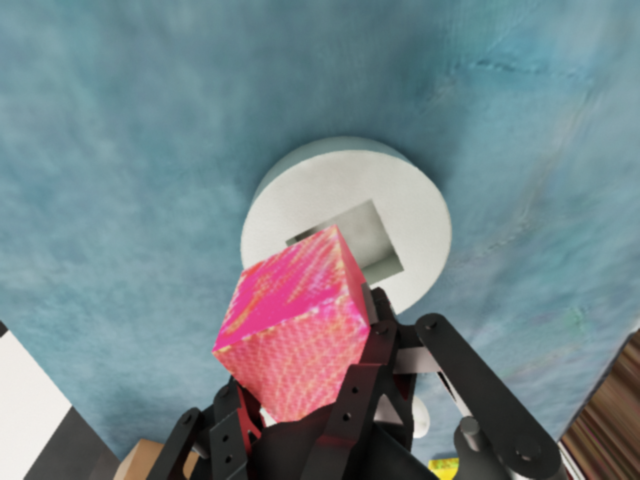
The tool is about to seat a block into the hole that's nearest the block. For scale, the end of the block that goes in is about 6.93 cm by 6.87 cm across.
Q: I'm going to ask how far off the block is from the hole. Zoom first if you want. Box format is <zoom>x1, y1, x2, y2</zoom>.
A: <zoom>110, 120, 440, 450</zoom>
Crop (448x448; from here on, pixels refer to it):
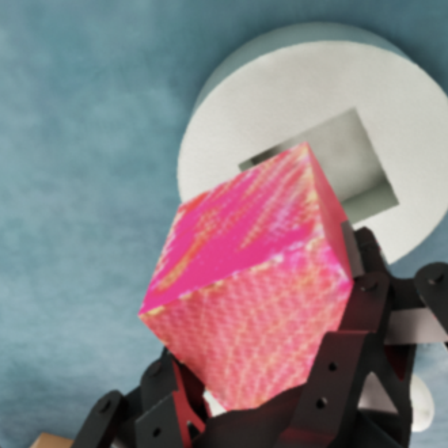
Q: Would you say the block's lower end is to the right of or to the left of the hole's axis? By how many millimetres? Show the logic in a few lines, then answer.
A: Leading end at (275, 227), hole at (322, 185)
Gap along the axis ≈ 34.2 mm
Pushed straight in, it lands at (273, 188)
Its miss has a component of 48.6 px to the left
Scale that way ≈ 1.76 px/mm
Offset = 48.6 / 1.76 = 27.6 mm
=> 27.6 mm left
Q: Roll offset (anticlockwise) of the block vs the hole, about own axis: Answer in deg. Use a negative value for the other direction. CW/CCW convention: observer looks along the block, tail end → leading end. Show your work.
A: Across its leading end, its midline runs from (216, 254) to (338, 198)
Matched to the hole, that would run from (216, 254) to (338, 198)
So it's rolled about 0°
=> 0
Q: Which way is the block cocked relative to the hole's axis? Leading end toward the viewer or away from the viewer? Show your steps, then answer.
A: Leading end at (275, 227)
50 mm back along its center line: (277, 302)
If it were straight, that would be at (280, 311)
The difference has a component of 8.0 px toward the viewer
At about 1.77 px/mm, that's 8.0 / 1.77 = 4.5 mm
Its tail end leans asin(4.5 / 50) = 5° that way, so its leading end points away from the viewer
=> Away
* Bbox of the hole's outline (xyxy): [235, 105, 401, 249]
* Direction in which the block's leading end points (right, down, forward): [-0.03, -0.43, 0.90]
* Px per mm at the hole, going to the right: 1.8
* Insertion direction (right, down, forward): [-0.06, -0.51, 0.86]
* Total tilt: 5°
